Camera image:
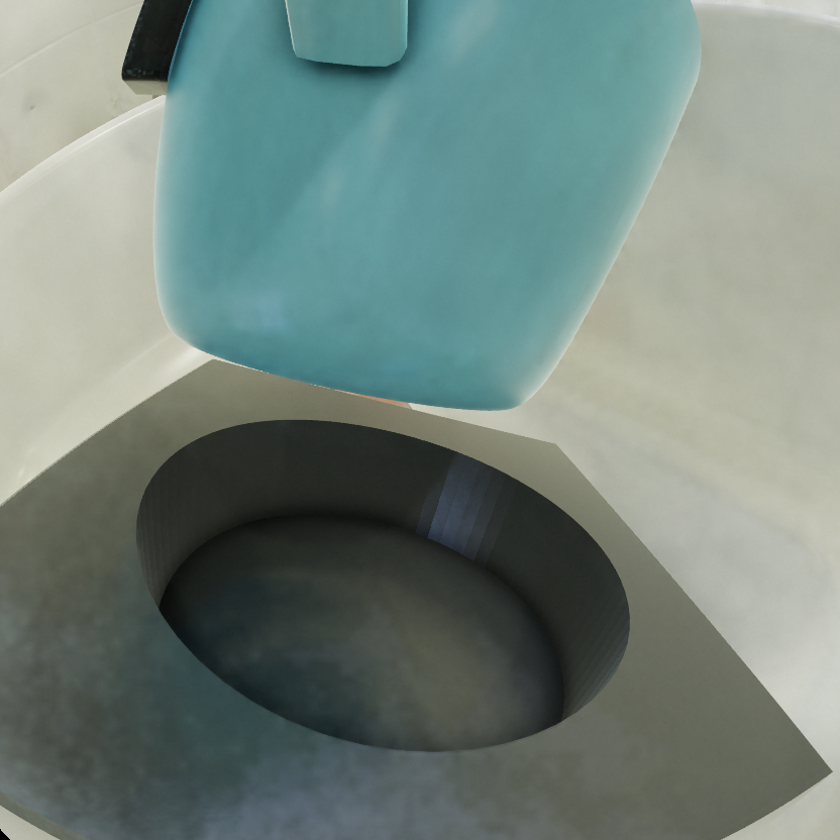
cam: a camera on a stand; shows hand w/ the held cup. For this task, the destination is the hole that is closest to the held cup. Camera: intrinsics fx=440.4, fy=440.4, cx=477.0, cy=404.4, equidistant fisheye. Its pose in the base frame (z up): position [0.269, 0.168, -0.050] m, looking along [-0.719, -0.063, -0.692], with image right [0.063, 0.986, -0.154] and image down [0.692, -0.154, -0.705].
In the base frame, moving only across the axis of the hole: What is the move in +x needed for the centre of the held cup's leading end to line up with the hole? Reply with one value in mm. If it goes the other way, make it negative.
14.5
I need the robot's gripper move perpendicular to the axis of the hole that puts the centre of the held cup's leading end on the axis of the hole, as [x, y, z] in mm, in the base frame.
[14.5, 15.6, -0.8]
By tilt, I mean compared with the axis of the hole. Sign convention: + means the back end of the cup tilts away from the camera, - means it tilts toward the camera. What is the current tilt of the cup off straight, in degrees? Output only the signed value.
+6
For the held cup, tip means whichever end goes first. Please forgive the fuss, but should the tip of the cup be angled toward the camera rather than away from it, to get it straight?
No
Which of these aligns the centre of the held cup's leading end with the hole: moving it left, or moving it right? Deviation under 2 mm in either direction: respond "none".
Right
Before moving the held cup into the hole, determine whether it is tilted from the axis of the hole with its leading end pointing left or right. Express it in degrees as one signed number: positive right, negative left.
2
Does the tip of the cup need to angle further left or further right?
Further left
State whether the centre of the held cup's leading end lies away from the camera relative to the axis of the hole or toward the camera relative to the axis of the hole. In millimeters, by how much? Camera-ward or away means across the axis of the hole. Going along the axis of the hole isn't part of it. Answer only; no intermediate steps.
Away, 15.0 mm
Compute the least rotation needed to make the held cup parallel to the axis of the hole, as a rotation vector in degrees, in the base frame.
[-1, 5, -4]
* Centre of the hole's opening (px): [395, 522]
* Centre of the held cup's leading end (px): [344, 359]
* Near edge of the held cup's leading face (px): [307, 386]
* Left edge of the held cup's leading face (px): [184, 323]
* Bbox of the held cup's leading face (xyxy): [164, 323, 522, 415]
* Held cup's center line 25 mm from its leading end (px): [380, 223]
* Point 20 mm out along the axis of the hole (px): [427, 410]
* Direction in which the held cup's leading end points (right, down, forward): [-0.25, 0.96, 0.14]
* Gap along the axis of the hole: 20.7 mm
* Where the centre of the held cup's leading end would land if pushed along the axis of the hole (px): [322, 462]
